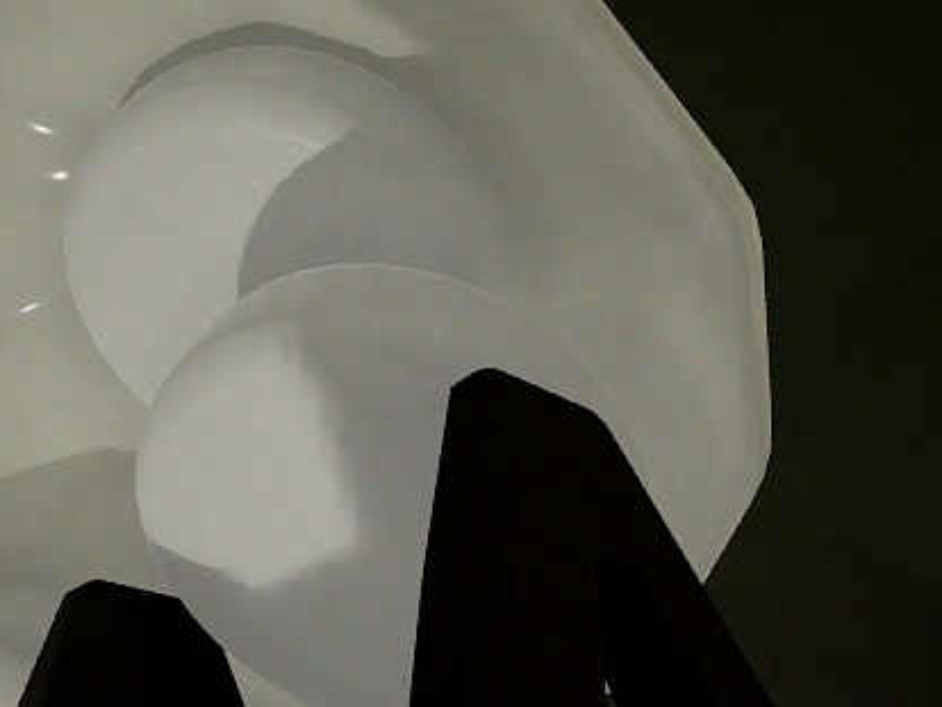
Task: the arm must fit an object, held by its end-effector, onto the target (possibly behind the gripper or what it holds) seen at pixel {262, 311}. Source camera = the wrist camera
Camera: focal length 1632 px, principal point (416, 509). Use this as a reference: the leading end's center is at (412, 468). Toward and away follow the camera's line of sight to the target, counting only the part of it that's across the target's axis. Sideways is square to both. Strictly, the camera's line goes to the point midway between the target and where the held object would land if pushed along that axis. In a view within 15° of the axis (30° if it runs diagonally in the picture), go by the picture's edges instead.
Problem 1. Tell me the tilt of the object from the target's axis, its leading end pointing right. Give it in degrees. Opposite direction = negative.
1

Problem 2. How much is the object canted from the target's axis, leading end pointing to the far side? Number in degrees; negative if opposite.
1
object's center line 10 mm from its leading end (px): (377, 538)
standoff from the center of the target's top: 13.5 mm
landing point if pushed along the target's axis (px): (451, 381)
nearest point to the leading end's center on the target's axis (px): (210, 392)
